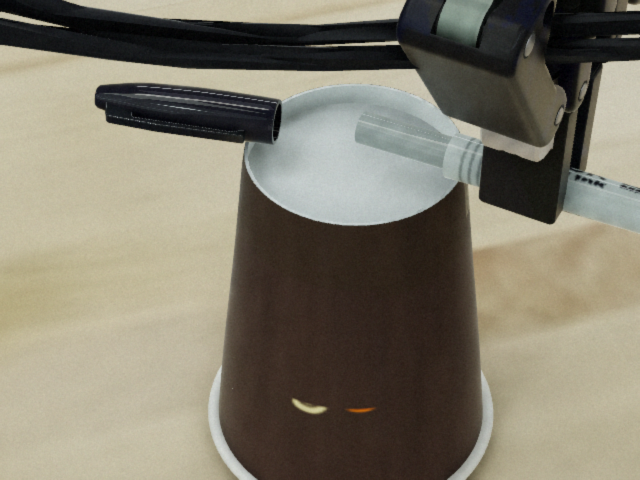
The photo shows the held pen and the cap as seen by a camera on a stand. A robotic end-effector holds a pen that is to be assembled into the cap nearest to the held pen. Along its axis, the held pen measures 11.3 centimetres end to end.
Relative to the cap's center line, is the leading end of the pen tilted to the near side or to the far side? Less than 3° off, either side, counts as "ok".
far side

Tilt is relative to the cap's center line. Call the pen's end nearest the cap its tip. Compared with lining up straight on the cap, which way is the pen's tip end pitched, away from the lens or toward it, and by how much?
Away from the lens, 13°

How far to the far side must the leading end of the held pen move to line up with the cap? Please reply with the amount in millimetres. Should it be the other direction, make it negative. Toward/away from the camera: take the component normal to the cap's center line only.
+2.7

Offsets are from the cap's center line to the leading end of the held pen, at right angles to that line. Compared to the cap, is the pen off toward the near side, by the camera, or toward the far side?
Toward the near side, 2.7 mm.

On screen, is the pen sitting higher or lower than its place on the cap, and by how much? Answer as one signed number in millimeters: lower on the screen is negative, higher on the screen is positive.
+1.9 mm

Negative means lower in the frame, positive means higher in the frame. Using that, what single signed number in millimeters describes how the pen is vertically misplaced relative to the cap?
+1.9 mm

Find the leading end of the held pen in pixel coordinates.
(362, 127)

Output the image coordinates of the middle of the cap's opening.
(277, 122)

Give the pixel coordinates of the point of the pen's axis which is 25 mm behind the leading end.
(446, 152)

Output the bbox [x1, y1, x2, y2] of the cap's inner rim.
[273, 103, 281, 140]

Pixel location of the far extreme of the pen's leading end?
(367, 128)

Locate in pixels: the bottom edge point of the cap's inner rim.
(274, 141)

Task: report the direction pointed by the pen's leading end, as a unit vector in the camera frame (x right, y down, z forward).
[-0.89, -0.29, 0.35]

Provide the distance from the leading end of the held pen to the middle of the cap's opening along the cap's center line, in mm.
23.6

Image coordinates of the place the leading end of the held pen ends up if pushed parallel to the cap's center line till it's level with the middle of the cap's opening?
(276, 114)

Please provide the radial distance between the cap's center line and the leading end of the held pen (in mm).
3.3

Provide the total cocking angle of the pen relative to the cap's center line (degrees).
15
